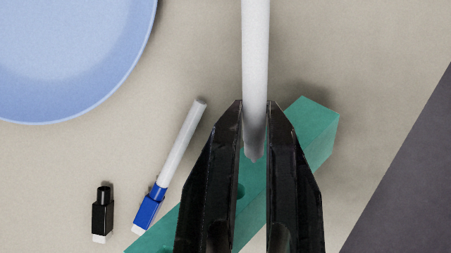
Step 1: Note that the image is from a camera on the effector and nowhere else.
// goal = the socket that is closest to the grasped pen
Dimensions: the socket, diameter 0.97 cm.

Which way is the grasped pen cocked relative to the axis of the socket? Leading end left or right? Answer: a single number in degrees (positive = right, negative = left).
0
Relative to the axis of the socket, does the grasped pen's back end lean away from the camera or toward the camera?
Away
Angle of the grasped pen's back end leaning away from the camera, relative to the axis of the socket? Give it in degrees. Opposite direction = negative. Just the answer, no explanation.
3
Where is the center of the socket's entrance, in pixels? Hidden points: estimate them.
(234, 191)
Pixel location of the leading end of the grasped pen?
(253, 161)
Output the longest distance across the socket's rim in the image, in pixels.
22 px
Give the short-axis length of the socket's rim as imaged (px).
18 px
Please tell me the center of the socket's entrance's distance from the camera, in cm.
18.8 cm
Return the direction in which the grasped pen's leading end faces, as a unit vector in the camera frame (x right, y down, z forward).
[0.04, 0.74, 0.67]
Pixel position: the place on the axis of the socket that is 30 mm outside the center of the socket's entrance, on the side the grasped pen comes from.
(232, 147)
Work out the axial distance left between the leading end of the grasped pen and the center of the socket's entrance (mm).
20.6 mm
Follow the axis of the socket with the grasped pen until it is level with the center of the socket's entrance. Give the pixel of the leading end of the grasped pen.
(253, 190)
